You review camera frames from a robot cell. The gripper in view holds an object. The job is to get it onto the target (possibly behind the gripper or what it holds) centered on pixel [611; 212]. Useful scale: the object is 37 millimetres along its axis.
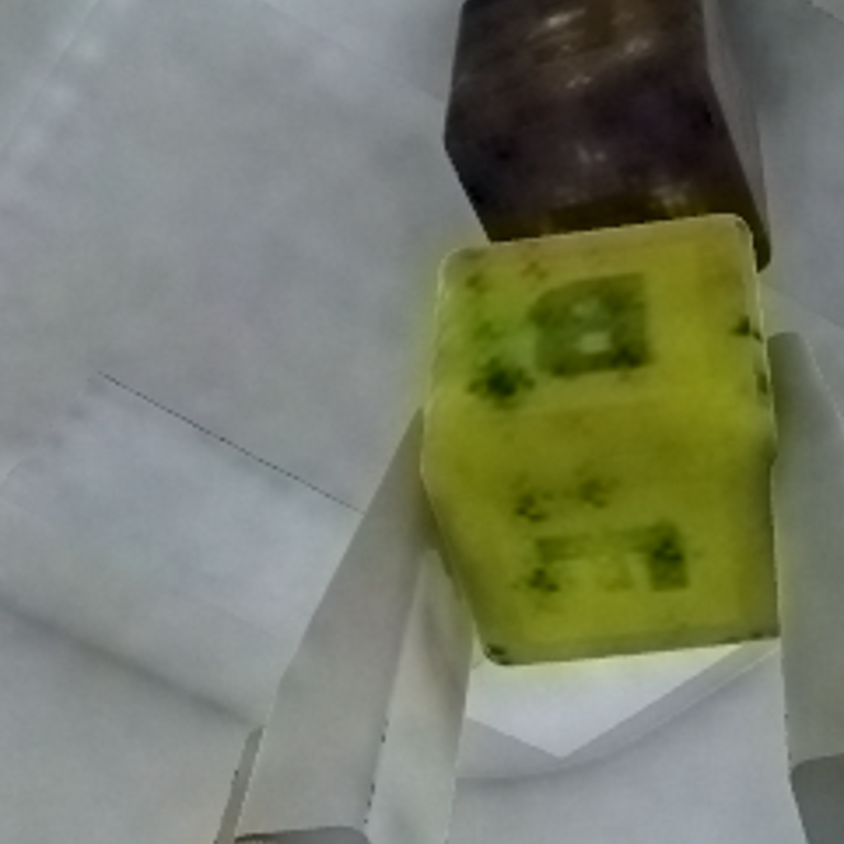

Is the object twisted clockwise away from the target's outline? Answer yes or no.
Yes

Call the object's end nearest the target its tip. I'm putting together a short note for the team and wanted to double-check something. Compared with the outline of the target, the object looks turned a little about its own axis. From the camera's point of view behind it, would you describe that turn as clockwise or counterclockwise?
Clockwise

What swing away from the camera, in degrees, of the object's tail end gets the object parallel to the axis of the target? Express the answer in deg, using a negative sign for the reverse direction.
+1

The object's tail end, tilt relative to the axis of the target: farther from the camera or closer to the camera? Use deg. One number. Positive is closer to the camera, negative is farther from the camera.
+1

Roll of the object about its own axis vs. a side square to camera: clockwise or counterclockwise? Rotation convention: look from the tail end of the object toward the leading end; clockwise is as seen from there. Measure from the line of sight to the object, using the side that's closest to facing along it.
Counterclockwise

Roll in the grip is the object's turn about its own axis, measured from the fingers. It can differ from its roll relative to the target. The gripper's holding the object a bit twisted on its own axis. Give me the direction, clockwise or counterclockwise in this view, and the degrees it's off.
Clockwise, 6°

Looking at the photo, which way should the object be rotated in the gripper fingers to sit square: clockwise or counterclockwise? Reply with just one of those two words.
counterclockwise

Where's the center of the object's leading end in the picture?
[613, 334]

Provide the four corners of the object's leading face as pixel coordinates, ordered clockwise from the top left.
[439, 242], [743, 202], [771, 417], [499, 449]

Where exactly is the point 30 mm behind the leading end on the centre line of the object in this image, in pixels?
[617, 520]

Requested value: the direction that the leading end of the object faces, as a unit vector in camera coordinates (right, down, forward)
[0.03, -0.59, 0.81]

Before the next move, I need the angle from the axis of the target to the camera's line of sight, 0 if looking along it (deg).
40 degrees

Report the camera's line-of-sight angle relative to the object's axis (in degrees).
43 degrees

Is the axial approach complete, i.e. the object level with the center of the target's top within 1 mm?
No

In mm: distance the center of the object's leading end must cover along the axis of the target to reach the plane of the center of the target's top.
23.1 mm

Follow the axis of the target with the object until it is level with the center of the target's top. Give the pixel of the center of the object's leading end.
[613, 214]
